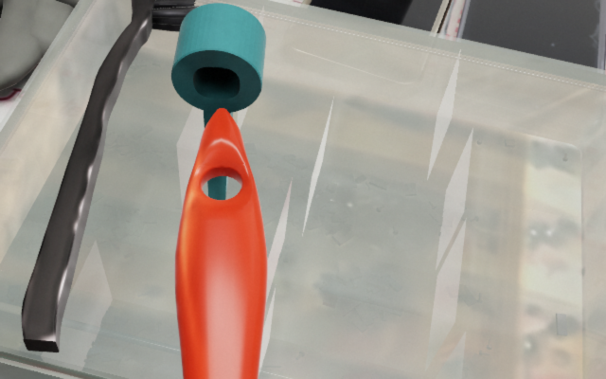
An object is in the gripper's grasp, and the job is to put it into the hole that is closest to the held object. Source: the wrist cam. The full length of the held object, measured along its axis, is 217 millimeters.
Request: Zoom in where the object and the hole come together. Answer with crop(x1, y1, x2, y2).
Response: crop(130, 30, 330, 230)
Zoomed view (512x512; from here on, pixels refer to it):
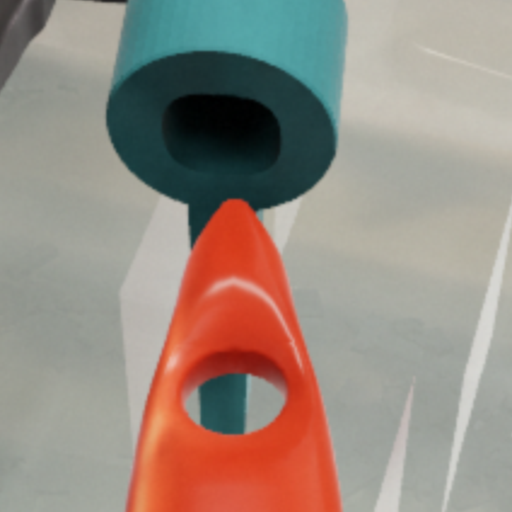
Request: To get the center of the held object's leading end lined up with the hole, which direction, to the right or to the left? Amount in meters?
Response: 0.0026 m left
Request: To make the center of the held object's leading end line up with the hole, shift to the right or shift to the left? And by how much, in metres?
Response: 0.0026 m left
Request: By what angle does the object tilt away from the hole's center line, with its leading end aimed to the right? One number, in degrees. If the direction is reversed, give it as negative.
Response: -5.4
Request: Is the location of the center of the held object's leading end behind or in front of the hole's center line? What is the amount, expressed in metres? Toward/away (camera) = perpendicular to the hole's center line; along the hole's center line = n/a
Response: 0.0065 m behind
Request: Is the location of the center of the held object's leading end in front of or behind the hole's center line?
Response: Behind
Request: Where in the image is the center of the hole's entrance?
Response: [221, 135]
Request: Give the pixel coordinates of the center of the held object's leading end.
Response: [235, 209]
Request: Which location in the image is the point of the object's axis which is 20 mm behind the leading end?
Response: [235, 352]
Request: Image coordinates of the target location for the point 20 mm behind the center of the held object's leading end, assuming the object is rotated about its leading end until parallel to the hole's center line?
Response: [217, 352]
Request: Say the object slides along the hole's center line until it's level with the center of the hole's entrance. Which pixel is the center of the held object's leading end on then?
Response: [239, 178]
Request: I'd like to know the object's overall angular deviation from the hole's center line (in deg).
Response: 5.4
